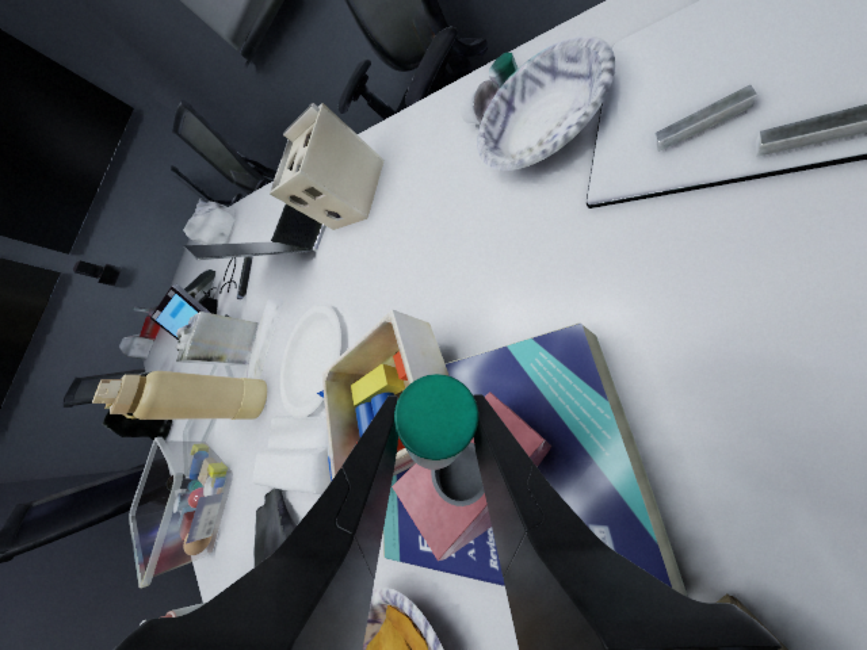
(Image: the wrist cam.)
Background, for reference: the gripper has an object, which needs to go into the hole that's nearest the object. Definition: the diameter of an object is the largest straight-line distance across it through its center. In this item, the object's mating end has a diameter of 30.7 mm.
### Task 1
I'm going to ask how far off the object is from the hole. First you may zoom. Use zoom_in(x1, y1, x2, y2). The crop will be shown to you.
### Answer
zoom_in(340, 330, 540, 530)
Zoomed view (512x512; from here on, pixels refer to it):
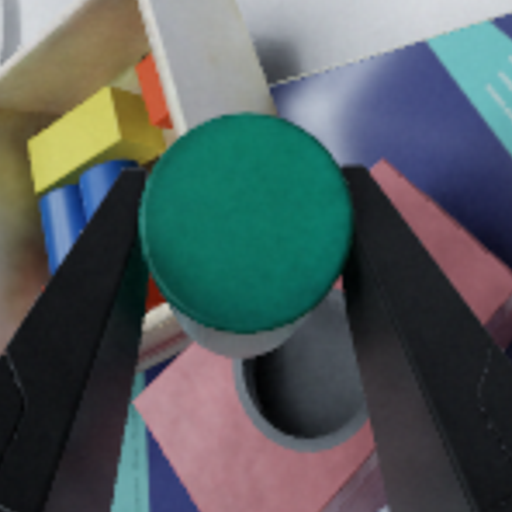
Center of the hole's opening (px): [306, 361]
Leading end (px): [240, 277]
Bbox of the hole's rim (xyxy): [242, 292, 372, 438]
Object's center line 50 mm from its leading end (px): [240, 219]
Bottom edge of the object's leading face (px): [240, 359]
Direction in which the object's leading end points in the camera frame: [0.00, 0.53, 0.85]
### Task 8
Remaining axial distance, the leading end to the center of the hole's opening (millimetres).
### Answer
Unclear from nearly end-on: probably 29 to 49 mm. A side view would settle it.
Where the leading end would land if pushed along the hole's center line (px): [270, 321]
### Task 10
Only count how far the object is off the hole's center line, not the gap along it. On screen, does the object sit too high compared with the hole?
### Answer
Yes
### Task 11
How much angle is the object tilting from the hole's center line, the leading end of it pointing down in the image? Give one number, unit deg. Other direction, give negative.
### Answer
-6.9
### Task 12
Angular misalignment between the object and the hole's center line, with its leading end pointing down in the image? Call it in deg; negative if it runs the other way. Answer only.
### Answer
-6.9
